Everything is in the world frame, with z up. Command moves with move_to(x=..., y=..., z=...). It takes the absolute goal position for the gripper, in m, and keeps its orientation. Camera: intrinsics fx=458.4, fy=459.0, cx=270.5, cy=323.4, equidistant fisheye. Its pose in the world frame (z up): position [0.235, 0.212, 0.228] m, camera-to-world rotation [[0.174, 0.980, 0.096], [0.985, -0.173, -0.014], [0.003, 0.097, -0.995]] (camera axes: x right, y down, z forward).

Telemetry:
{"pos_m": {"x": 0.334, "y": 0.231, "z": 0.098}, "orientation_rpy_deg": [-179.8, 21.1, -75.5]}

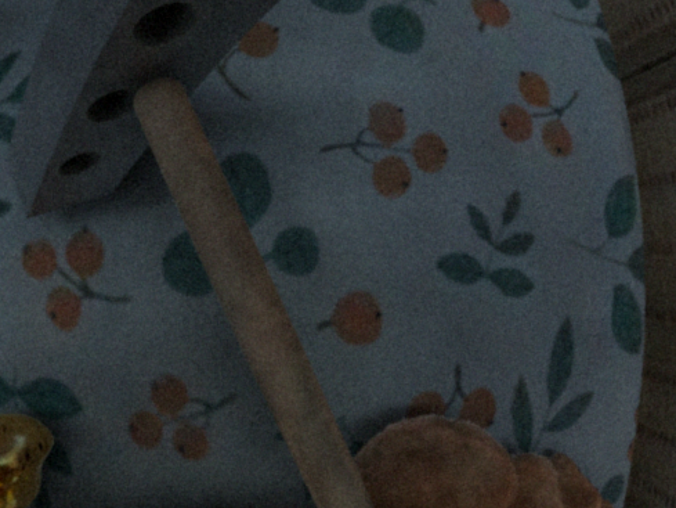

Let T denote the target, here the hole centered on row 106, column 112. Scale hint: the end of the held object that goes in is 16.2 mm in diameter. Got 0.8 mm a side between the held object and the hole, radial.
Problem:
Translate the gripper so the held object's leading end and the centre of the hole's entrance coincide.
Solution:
move_to(x=0.336, y=0.217, z=0.096)
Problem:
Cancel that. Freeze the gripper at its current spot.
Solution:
move_to(x=0.334, y=0.231, z=0.098)
